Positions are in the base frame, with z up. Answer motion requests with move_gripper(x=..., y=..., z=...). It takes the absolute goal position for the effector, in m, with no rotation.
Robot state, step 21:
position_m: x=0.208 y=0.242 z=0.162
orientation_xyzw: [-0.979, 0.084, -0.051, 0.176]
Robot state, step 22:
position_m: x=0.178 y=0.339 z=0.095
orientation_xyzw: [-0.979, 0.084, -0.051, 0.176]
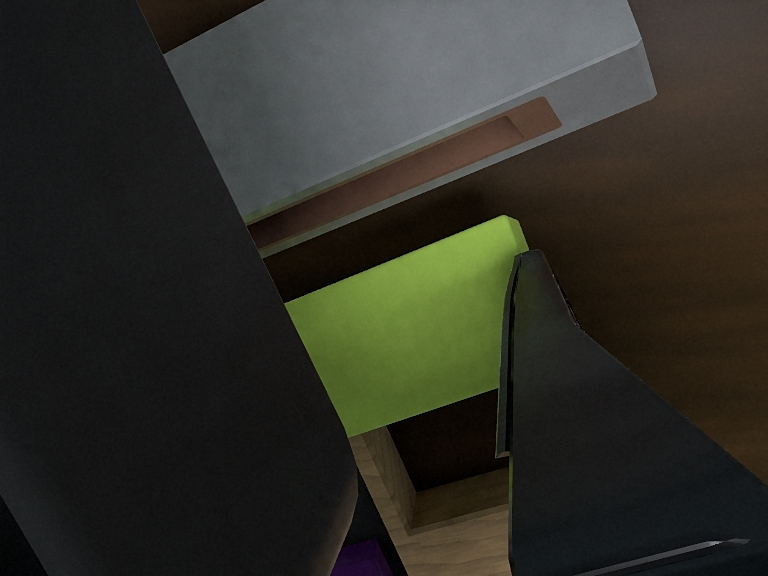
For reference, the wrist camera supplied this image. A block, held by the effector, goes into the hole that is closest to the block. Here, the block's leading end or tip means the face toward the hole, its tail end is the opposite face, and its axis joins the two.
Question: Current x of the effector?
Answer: 0.178
